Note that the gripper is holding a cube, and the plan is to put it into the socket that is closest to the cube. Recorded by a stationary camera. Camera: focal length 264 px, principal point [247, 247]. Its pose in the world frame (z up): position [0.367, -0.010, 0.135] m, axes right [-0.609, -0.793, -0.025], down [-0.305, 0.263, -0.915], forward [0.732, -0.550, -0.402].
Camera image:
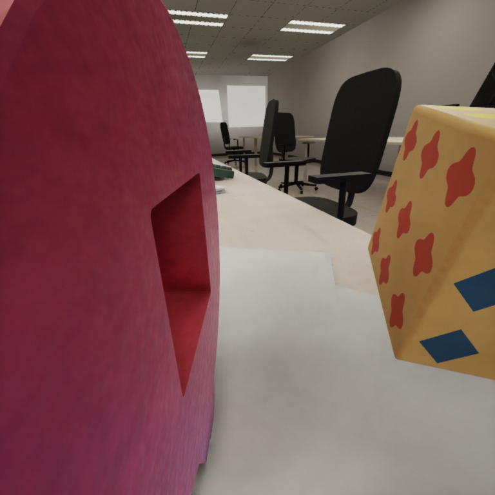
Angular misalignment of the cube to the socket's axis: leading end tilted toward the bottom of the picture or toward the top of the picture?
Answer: Up

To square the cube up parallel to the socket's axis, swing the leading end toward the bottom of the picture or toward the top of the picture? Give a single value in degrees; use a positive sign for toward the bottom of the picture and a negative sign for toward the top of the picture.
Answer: 10

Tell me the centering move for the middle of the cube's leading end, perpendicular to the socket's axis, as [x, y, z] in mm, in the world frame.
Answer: [5.1, -4.1, -18.5]

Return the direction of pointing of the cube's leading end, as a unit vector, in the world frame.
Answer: [0.77, 0.63, 0.09]

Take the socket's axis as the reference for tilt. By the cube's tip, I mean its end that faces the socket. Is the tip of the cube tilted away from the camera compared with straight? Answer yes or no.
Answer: yes

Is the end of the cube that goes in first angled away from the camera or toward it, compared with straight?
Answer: away

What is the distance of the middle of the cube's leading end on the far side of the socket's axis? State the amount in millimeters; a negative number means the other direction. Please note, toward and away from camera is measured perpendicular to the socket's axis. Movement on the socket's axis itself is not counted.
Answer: -13.4

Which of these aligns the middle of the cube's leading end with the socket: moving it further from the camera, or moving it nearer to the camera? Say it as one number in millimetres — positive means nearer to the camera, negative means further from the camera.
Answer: -13.4

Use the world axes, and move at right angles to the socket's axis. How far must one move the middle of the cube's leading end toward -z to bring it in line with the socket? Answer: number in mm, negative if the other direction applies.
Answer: 18.5

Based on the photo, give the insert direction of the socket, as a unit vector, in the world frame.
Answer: [0.62, 0.78, 0.00]

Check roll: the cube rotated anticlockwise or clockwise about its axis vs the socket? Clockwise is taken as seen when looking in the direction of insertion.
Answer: Anticlockwise

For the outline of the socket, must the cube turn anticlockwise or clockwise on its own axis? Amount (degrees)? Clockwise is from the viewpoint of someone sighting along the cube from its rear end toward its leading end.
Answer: 9° clockwise

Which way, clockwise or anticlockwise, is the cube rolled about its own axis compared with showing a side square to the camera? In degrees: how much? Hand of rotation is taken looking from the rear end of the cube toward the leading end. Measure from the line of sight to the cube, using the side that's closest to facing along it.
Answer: 24° anticlockwise

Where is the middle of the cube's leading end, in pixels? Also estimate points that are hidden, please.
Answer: [403, 220]

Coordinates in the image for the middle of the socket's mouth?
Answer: [192, 267]

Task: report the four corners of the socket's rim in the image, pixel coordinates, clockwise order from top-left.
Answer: [149, 210], [199, 172], [210, 291], [183, 399]

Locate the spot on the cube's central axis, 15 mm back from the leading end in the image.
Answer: [459, 227]

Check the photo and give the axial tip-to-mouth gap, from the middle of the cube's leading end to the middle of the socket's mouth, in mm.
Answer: 67.5

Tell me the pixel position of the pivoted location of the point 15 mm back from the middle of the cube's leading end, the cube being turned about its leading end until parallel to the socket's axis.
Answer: [454, 219]

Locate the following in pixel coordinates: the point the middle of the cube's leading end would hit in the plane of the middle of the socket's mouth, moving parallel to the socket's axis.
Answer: [181, 224]
